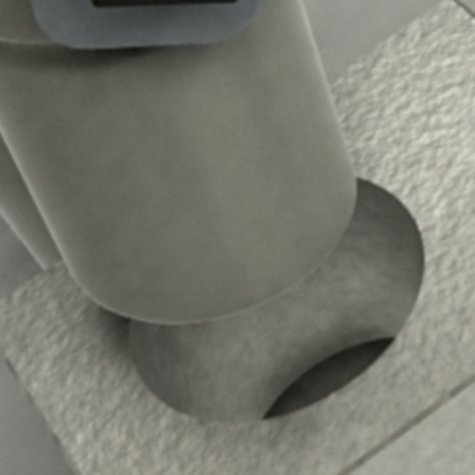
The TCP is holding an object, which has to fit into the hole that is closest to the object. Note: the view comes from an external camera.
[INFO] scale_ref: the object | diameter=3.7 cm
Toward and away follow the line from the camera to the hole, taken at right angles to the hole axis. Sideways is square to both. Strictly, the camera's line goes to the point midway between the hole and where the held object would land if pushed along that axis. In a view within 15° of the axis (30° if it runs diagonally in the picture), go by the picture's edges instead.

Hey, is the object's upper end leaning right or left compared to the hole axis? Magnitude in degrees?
right, 8°
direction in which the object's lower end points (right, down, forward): [0.14, 0.70, 0.70]
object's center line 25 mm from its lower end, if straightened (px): (129, 87)
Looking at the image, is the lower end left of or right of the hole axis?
left
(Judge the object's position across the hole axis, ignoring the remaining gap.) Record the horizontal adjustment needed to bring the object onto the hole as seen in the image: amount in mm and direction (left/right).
2 mm right
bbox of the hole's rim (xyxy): [128, 173, 424, 422]
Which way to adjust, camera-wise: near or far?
Near.
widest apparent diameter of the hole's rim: 316 px
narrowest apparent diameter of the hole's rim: 221 px
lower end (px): (216, 225)
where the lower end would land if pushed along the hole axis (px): (229, 245)
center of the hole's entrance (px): (275, 291)
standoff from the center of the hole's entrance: 4 mm
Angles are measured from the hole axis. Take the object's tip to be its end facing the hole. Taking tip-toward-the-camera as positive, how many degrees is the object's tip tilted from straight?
2 degrees
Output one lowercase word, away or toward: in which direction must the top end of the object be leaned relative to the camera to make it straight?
toward
